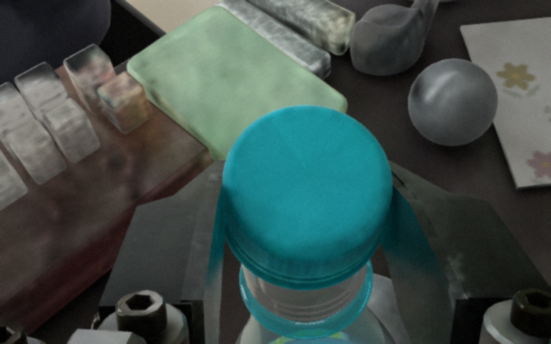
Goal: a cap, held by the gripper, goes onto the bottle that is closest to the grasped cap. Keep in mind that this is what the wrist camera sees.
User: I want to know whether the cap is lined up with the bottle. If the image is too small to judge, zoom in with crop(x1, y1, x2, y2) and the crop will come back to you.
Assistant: crop(170, 100, 410, 340)
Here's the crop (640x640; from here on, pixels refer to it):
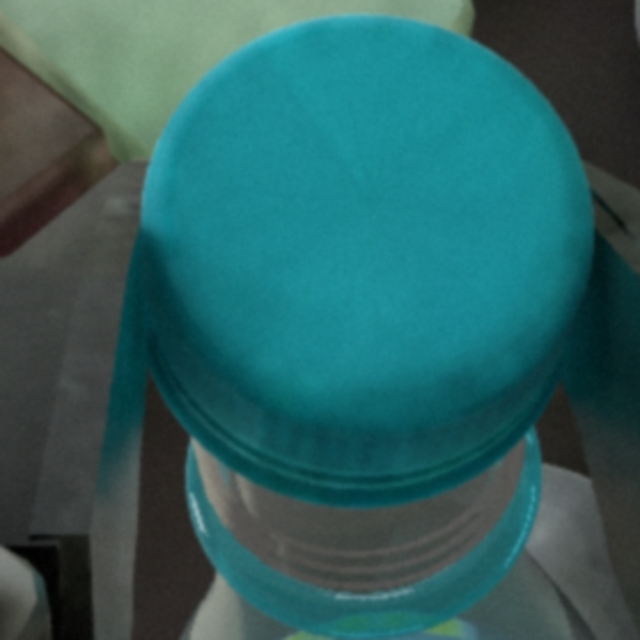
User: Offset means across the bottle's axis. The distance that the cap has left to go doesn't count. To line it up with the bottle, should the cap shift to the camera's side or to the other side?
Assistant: the camera's side
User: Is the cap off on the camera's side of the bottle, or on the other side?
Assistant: the other side
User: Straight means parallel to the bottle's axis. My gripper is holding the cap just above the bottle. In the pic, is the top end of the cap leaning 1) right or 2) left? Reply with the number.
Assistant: 1
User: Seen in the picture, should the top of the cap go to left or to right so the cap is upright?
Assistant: left
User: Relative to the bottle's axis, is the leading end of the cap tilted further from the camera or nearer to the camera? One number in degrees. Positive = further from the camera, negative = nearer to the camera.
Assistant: 13
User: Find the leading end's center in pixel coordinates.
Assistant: [354, 295]
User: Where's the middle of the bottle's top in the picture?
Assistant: [354, 371]
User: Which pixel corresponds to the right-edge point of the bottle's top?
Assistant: [515, 359]
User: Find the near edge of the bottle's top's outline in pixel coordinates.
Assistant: [366, 519]
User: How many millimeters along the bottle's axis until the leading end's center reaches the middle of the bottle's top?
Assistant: 6.1 mm
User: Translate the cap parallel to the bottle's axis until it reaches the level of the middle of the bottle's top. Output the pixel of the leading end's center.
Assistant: [357, 339]
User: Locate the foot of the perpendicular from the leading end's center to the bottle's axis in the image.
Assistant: [350, 329]
